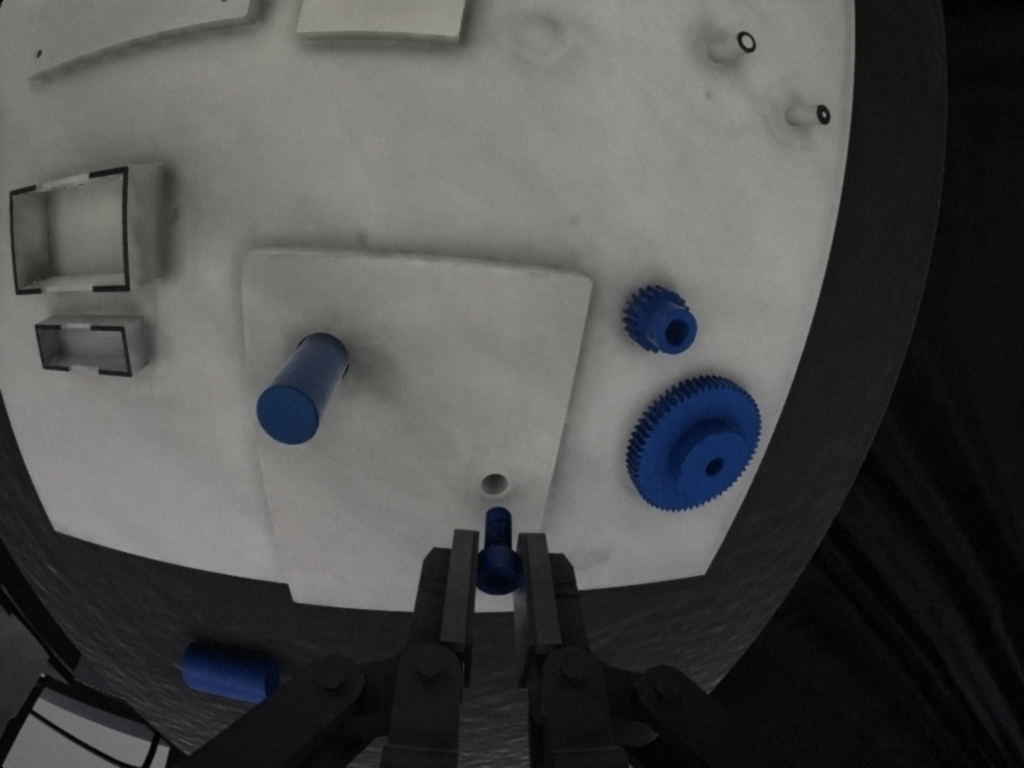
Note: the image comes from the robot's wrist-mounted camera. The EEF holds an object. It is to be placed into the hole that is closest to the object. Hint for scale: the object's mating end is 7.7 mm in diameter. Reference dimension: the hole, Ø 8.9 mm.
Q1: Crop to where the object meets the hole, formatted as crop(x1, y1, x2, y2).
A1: crop(430, 370, 630, 570)
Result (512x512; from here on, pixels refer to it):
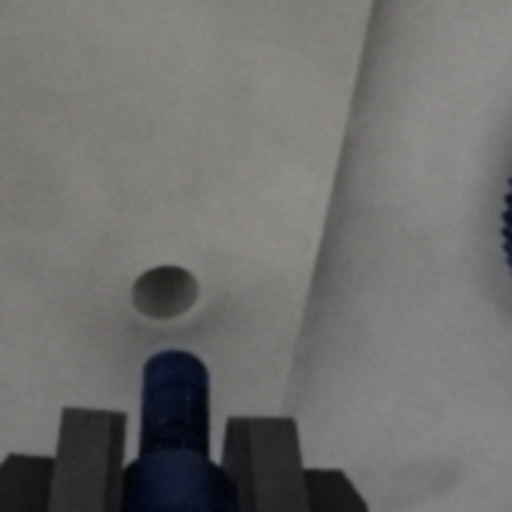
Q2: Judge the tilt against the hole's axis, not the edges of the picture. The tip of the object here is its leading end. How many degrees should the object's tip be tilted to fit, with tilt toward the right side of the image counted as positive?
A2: -8°
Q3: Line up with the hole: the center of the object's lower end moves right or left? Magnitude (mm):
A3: 0.7 mm right
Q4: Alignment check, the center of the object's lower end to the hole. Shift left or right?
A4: right
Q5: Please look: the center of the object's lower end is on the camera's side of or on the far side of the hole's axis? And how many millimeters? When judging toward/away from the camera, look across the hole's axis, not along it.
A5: 5.0 mm to the camera's side
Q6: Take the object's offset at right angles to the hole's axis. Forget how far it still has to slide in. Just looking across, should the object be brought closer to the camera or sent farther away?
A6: farther away
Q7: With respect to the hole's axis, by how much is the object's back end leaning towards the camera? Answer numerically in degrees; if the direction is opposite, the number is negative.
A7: +2
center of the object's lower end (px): [176, 372]
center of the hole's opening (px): [165, 293]
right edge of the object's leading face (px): [209, 369]
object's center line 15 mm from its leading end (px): [174, 462]
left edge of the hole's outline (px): [132, 299]
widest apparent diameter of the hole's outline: 66 px
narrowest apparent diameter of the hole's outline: 51 px
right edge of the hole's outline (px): [197, 287]
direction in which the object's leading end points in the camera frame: [-0.01, -0.41, 0.91]
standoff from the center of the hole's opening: 21.8 mm
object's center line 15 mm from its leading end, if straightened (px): [194, 462]
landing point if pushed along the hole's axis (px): [154, 265]
